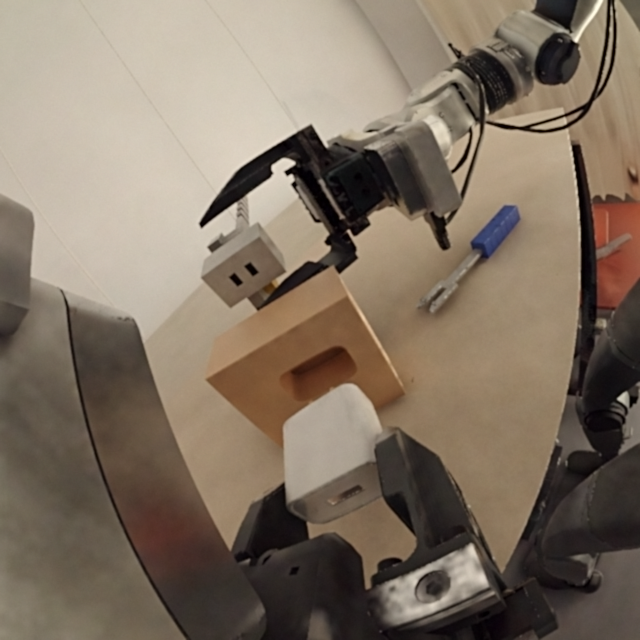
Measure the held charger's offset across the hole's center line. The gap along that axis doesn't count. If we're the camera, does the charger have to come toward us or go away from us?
away from us

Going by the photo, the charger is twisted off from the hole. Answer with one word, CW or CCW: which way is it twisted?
CCW

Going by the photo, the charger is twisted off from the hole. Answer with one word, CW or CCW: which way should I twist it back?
CW

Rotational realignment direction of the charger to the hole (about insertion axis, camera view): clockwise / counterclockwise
clockwise

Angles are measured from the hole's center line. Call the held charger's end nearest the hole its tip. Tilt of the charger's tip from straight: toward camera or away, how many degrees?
Away, 7°

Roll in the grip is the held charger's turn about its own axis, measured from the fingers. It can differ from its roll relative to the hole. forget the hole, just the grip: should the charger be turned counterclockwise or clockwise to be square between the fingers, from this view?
clockwise

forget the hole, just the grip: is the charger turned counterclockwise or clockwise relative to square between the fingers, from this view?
counterclockwise

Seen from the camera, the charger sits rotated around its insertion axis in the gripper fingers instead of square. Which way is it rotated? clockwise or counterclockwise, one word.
counterclockwise
